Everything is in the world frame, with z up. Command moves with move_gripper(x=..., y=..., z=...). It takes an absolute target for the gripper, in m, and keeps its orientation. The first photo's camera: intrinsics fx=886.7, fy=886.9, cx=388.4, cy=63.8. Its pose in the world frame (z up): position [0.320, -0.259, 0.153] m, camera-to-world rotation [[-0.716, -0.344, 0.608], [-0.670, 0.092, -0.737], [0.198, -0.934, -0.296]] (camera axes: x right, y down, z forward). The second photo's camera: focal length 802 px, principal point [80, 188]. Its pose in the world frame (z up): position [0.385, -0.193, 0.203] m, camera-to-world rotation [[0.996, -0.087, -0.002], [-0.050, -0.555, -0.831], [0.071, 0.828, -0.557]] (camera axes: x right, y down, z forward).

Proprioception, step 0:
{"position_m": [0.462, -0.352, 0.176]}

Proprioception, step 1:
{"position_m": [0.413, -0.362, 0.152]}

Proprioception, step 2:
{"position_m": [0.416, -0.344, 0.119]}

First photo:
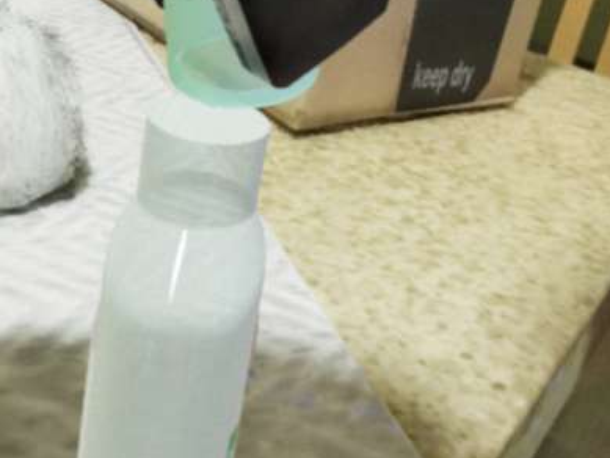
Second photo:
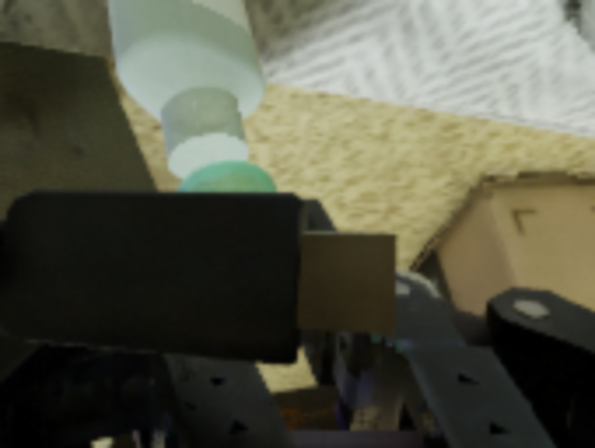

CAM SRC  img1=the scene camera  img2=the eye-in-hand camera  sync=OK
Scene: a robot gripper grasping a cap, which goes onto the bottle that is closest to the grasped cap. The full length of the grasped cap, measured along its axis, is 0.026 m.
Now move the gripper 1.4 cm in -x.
move_gripper(x=0.402, y=-0.344, z=0.119)
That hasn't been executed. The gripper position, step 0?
[0.462, -0.352, 0.176]
